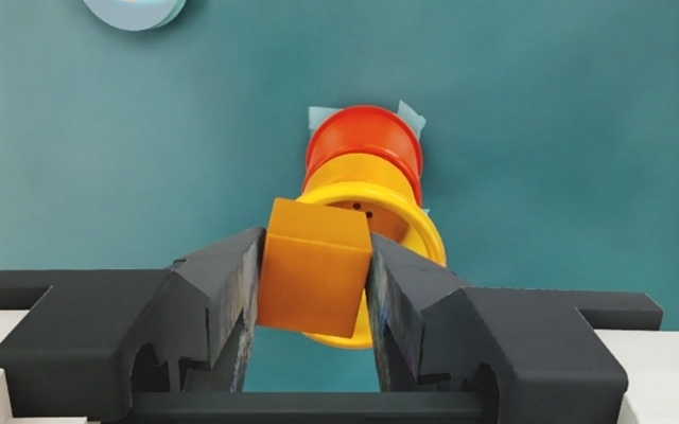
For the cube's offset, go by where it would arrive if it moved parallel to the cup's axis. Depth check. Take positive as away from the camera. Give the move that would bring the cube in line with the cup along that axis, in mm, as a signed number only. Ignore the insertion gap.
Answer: +17.9

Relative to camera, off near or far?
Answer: Near

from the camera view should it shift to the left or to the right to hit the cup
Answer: to the right

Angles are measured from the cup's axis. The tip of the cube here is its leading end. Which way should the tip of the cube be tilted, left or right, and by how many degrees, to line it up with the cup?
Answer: Right, 5 degrees
